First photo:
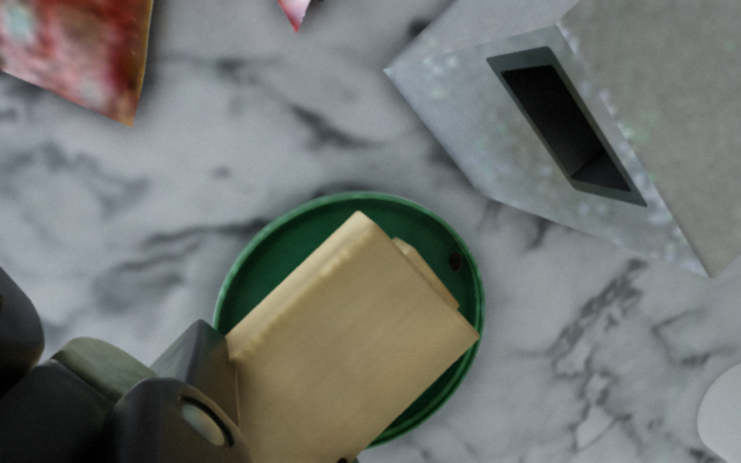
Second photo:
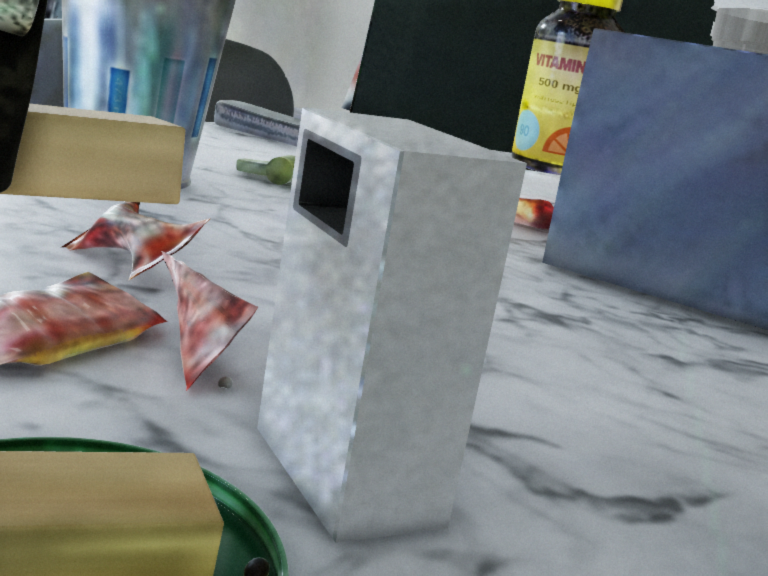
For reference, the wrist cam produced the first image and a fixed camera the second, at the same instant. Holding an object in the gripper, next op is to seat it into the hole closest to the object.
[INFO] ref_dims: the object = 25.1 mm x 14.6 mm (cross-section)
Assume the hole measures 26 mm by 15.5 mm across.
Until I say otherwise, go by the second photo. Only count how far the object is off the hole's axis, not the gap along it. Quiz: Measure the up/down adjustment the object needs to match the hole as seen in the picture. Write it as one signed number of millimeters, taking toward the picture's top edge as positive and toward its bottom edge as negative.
-3 mm
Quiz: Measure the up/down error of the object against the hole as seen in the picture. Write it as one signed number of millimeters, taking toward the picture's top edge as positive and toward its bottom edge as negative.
+3 mm
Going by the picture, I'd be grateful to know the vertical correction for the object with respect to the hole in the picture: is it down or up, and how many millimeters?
Down, 3 mm
